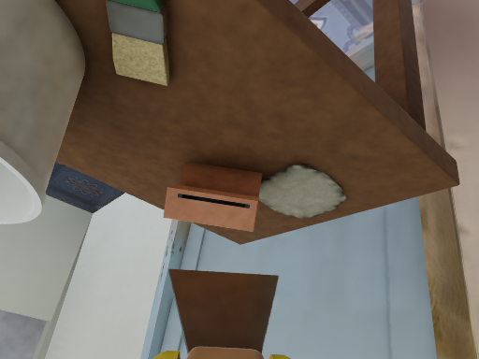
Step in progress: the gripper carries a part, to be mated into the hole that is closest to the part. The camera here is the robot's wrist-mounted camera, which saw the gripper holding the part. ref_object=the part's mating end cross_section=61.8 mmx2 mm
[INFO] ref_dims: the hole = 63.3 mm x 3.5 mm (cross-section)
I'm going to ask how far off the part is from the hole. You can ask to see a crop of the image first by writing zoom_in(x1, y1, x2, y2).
zoom_in(160, 99, 420, 359)
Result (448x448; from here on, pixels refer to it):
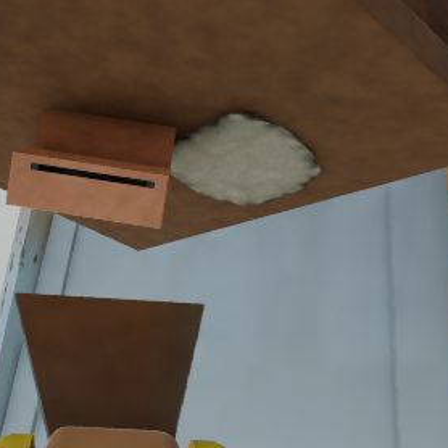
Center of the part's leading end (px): (110, 300)
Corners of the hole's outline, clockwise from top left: (38, 164), (147, 181), (146, 187), (37, 170)
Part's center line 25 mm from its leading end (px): (110, 325)
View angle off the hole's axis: 9°
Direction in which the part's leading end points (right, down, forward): [-0.04, -0.04, 1.00]
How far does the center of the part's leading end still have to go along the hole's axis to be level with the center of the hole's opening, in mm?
Hard to tell when looking along the axis: probably 145 to 183 mm. A side view would help.
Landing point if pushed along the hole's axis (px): (138, 223)
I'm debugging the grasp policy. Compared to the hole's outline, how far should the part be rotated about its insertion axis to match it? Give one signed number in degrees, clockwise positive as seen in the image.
4°
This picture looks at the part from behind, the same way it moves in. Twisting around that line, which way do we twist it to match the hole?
Clockwise.
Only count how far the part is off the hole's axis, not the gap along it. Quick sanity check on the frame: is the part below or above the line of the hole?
Below
